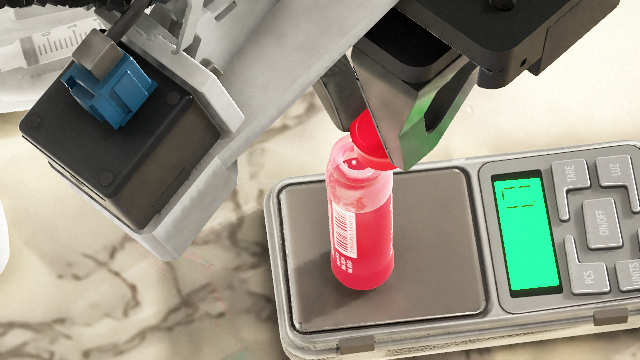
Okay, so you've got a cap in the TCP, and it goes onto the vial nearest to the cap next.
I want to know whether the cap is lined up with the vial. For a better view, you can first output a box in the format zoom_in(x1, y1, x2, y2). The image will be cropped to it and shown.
zoom_in(290, 90, 500, 300)
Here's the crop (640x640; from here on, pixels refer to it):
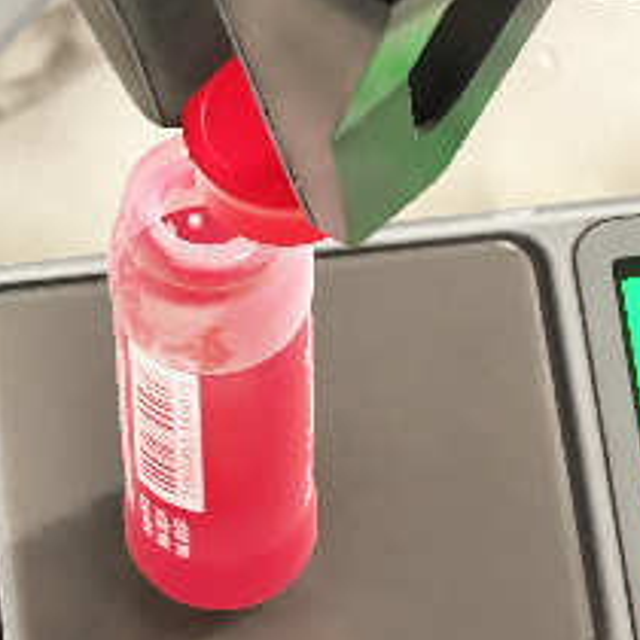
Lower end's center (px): [286, 172]
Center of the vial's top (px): [208, 198]
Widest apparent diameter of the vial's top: 174 px
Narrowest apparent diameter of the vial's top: 146 px
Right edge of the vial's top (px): [295, 195]
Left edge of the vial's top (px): [120, 200]
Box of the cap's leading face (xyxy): [195, 96, 376, 249]
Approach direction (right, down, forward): [0.04, 0.52, 0.85]
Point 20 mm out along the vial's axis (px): [203, 76]
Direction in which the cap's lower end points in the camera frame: [0.03, 0.52, 0.85]
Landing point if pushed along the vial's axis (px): [287, 230]
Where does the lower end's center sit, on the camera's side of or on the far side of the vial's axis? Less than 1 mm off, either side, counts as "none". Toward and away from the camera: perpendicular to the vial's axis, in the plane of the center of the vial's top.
Camera's side
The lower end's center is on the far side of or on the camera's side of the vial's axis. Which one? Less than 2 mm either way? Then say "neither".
Camera's side
